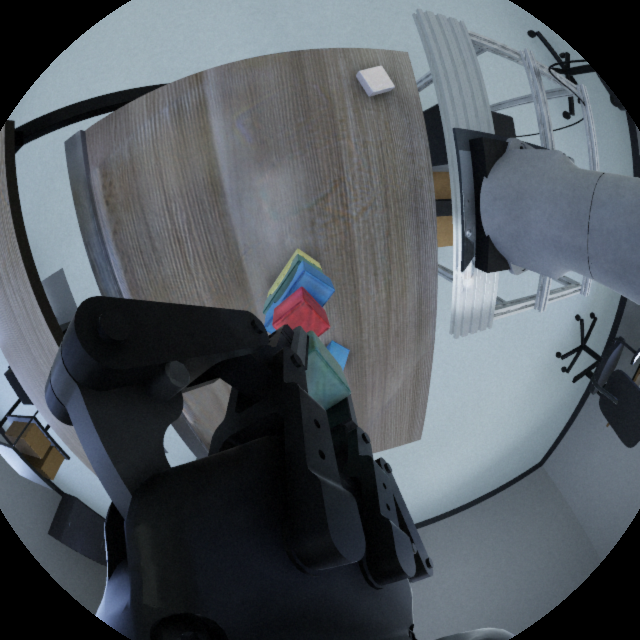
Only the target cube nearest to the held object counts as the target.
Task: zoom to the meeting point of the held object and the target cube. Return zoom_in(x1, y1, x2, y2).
zoom_in(230, 290, 400, 460)
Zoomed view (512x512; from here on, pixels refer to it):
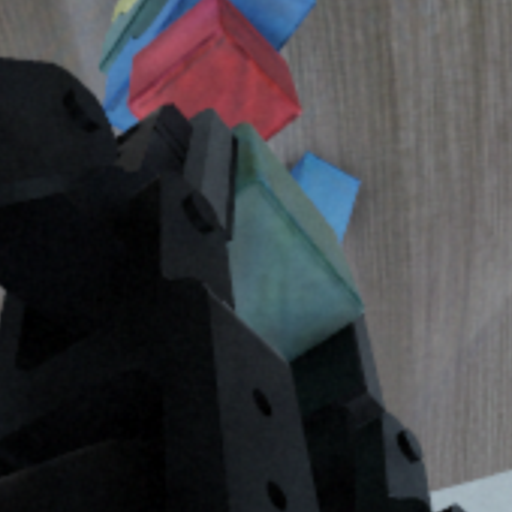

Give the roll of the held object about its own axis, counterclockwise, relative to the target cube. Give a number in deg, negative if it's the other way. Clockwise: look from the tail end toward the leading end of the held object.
-5

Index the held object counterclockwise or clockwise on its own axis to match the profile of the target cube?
counterclockwise

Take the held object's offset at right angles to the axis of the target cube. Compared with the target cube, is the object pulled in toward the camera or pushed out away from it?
Pushed out

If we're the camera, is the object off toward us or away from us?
away from us

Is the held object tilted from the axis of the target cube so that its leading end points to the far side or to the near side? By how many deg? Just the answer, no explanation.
far side, 11°

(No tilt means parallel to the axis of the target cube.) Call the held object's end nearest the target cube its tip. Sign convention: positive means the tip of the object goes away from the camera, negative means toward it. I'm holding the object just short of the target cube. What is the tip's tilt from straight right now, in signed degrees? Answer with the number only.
11

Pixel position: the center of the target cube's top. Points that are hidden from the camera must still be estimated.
(215, 112)

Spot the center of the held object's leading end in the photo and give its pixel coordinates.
(226, 224)

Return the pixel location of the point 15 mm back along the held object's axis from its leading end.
(230, 262)

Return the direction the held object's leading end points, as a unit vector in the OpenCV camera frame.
[-0.10, -0.26, 0.96]

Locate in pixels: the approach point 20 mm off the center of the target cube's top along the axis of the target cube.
(220, 158)

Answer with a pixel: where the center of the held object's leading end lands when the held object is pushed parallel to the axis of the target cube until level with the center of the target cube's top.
(214, 119)

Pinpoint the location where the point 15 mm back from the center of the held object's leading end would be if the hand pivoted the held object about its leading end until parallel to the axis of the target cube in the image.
(232, 276)

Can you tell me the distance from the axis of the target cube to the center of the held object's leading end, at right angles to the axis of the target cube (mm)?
2 mm
